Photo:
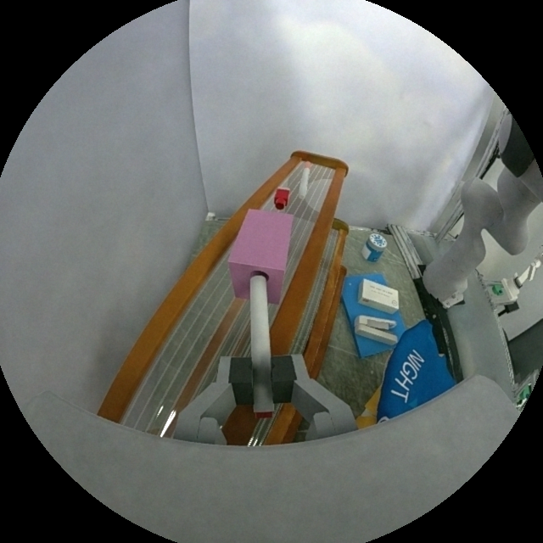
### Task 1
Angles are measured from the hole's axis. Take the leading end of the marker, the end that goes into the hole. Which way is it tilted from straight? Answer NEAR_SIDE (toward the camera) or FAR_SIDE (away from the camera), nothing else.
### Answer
FAR_SIDE
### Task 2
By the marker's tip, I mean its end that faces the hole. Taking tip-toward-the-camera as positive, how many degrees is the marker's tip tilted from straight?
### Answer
-4 degrees
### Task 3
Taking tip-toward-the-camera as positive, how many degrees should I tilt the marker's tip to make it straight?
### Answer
4 degrees
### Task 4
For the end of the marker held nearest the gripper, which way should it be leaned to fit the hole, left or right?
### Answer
left
